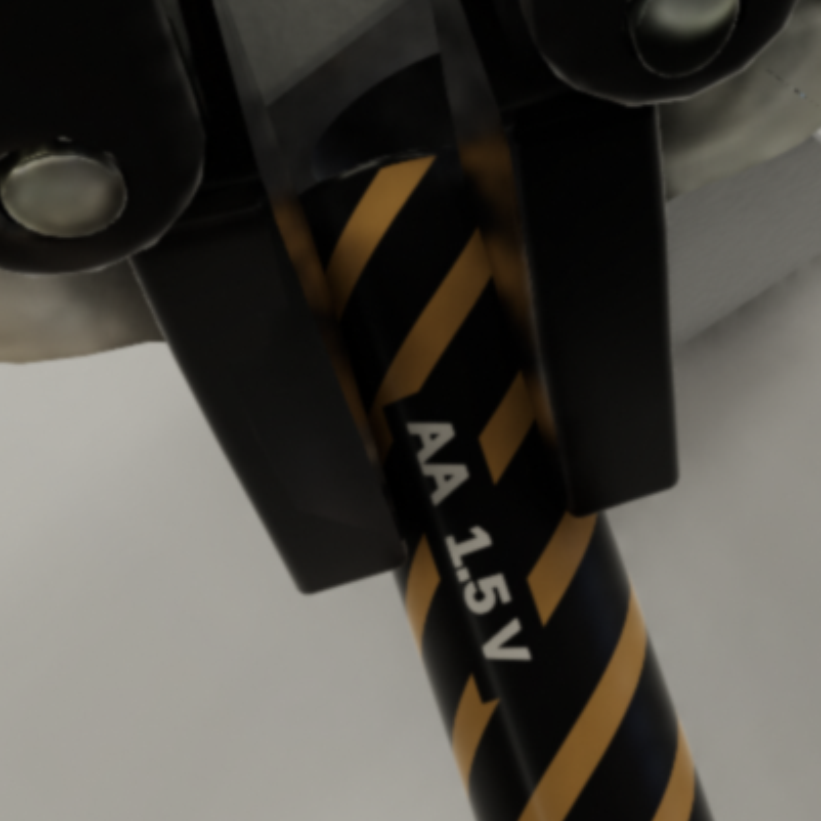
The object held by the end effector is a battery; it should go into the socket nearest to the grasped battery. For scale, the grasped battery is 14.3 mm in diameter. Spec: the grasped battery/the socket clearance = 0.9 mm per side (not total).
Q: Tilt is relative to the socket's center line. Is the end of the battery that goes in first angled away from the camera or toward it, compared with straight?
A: toward
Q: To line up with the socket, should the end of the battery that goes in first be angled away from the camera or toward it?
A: away
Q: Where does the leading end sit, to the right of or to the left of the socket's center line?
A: left
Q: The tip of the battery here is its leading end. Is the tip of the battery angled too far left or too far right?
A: Too far right
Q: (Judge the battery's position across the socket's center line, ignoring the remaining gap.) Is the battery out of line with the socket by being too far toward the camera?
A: Yes
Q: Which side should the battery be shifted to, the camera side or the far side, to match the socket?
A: The far side, 0.9 mm.
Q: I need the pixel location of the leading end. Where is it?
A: [377, 186]
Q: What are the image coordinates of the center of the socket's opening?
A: [421, 119]
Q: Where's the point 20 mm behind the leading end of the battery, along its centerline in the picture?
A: [475, 472]
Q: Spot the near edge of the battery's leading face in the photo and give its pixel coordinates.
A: [357, 161]
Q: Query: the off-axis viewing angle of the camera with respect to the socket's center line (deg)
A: 66
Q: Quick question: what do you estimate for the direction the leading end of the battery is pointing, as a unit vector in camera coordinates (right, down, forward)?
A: [-0.33, -0.94, 0.11]
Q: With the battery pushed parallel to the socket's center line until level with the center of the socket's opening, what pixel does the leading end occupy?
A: [356, 148]
